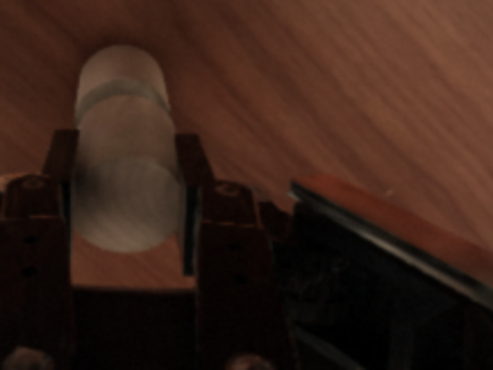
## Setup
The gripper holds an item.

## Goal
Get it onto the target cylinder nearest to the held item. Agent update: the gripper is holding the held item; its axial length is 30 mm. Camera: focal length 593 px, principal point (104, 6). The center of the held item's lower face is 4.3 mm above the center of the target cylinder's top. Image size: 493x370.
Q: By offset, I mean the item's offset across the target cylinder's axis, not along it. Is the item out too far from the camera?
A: Yes
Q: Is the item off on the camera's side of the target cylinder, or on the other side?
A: the other side
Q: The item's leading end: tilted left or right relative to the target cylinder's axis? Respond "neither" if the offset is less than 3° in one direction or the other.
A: neither
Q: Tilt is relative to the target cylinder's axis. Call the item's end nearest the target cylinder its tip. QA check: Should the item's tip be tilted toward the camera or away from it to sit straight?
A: The tip should be tilted 3° away from the camera.
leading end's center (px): (126, 138)
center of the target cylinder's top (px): (122, 123)
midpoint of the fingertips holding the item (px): (125, 164)
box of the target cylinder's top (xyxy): [73, 78, 171, 167]
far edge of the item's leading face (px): (128, 180)
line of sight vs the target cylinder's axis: 27°
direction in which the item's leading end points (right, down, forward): [0.03, -0.34, 0.94]
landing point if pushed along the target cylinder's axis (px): (126, 131)
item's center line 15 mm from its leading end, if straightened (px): (127, 166)
